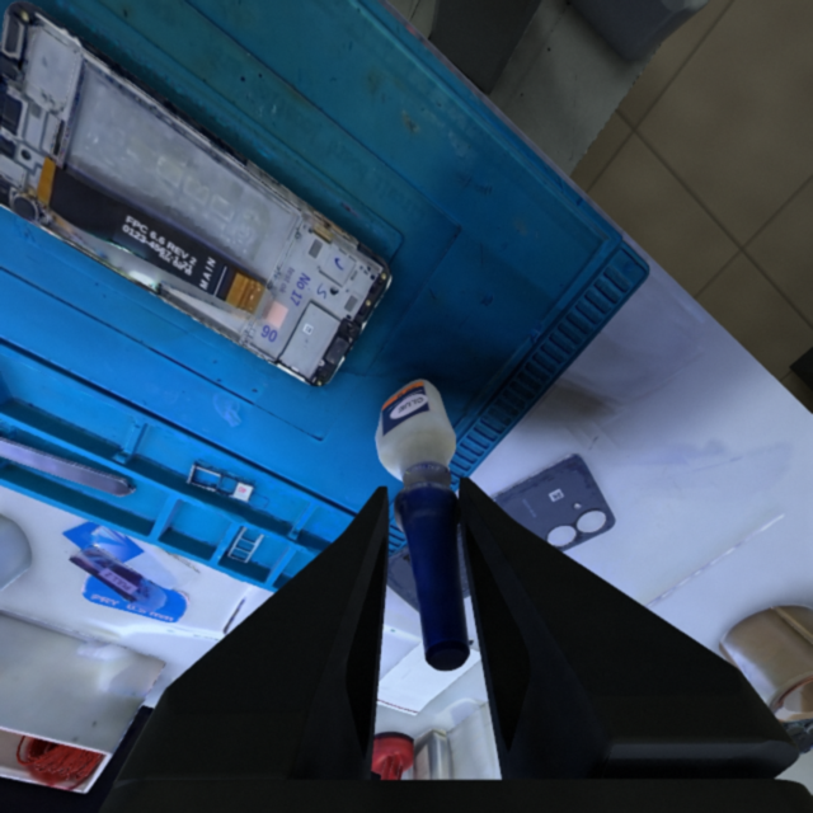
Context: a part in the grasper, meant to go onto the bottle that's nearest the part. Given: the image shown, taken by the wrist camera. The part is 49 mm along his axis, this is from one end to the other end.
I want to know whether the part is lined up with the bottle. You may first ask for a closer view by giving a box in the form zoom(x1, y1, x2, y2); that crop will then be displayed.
zoom(300, 380, 630, 710)
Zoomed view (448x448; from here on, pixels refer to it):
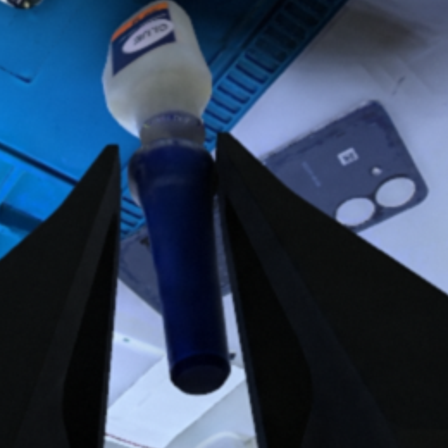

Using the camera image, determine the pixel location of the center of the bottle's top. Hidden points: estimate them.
(172, 137)

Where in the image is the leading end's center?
(171, 169)

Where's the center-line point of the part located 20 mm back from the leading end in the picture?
(180, 232)

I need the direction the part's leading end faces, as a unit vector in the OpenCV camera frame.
[-0.05, -0.40, 0.91]

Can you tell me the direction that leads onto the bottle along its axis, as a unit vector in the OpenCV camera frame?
[-0.03, -0.40, 0.92]

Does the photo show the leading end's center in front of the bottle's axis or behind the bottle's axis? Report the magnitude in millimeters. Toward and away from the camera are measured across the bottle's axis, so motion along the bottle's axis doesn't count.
5 mm behind

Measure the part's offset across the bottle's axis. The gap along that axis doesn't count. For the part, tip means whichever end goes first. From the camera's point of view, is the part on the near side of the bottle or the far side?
The far side.

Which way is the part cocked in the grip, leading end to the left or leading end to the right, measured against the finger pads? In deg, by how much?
3 deg left
